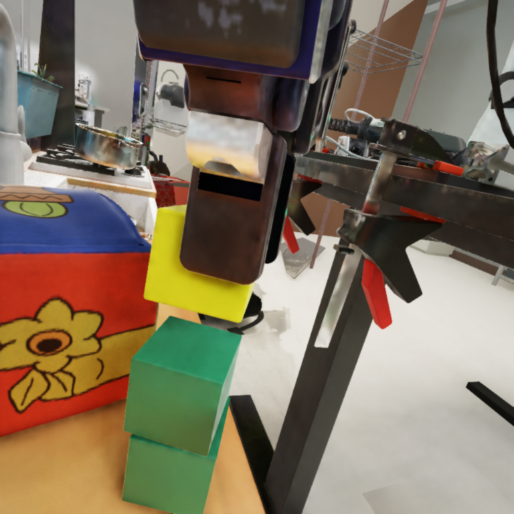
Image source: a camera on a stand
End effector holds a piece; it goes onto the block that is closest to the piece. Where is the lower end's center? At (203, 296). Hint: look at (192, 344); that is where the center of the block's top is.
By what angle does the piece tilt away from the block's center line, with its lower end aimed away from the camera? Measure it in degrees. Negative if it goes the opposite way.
-5.3
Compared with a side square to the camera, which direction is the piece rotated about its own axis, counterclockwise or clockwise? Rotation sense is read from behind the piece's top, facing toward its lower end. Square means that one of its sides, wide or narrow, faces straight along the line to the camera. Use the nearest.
Clockwise
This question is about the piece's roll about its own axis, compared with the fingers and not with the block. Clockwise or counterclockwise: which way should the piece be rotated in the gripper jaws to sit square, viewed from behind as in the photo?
Clockwise
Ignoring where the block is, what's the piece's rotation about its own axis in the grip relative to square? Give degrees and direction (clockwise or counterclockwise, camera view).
6.5° counterclockwise
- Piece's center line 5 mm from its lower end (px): (206, 281)
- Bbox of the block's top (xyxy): [130, 314, 242, 384]
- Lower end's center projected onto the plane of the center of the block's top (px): (195, 343)
